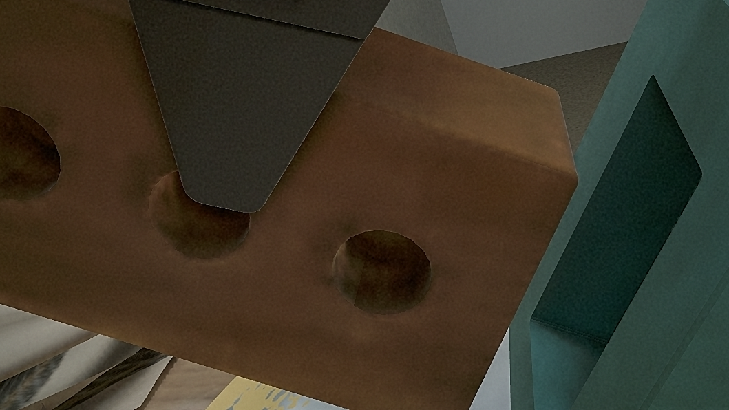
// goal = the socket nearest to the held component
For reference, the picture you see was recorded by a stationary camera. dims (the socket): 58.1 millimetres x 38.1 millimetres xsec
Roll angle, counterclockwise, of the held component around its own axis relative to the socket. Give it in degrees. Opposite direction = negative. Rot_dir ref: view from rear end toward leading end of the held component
1.3

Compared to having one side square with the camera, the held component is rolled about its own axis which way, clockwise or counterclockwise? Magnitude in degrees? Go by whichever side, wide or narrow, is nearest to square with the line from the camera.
30.9 degrees clockwise

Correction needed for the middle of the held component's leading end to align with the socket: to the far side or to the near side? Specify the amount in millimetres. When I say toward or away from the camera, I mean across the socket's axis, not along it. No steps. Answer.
3.1 mm to the near side

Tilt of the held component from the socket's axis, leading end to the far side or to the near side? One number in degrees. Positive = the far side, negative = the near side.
0.5

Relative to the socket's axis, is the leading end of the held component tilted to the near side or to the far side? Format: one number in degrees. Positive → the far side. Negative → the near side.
0.5

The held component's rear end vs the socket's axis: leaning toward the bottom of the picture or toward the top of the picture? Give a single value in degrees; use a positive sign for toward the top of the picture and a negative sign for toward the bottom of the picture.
0.2

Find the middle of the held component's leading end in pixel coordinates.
(509, 262)

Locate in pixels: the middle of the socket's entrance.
(596, 264)

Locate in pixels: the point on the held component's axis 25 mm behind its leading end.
(371, 217)

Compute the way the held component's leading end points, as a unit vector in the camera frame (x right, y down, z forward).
[0.95, 0.32, 0.08]

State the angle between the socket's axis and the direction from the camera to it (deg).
71.9

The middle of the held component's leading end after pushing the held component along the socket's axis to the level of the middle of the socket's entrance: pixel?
(584, 286)

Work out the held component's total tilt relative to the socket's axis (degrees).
0.5
